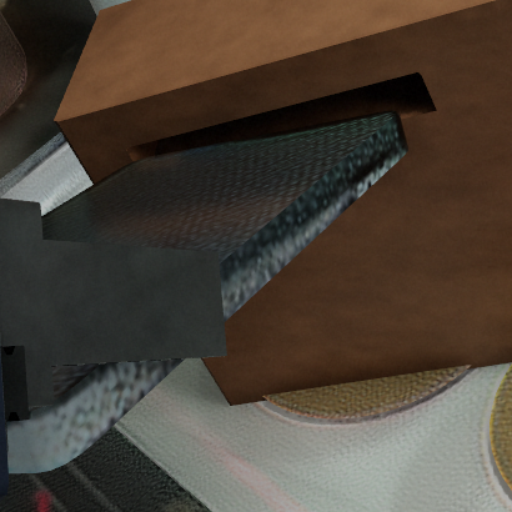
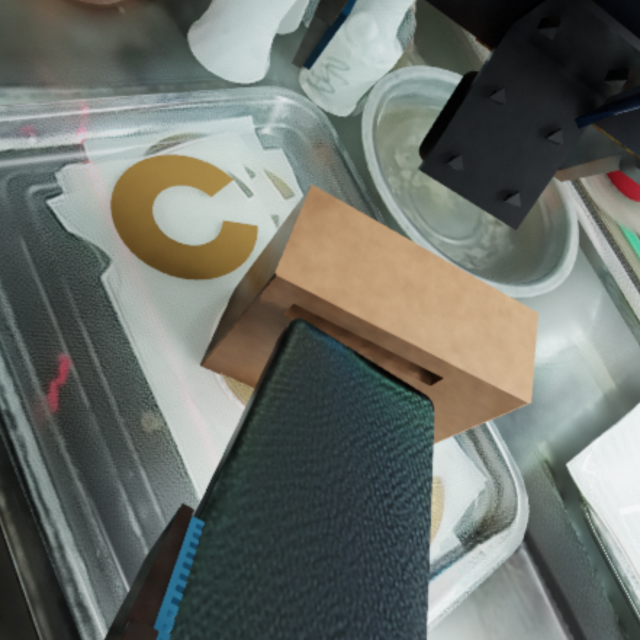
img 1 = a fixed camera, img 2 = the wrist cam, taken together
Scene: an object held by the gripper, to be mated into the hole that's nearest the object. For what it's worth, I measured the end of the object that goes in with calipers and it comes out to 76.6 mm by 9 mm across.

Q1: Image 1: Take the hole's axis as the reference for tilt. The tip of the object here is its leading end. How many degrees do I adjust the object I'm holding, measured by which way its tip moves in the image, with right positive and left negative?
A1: -19°
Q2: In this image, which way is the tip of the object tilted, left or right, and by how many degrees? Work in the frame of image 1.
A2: Right, 19 degrees
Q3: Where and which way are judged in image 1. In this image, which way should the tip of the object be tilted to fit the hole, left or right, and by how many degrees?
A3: Left, 19 degrees
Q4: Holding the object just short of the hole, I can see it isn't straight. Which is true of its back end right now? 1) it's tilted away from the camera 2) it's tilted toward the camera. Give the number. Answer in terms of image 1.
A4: 2
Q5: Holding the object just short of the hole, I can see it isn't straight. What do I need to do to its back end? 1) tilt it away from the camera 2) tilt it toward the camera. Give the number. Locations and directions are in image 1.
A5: 1
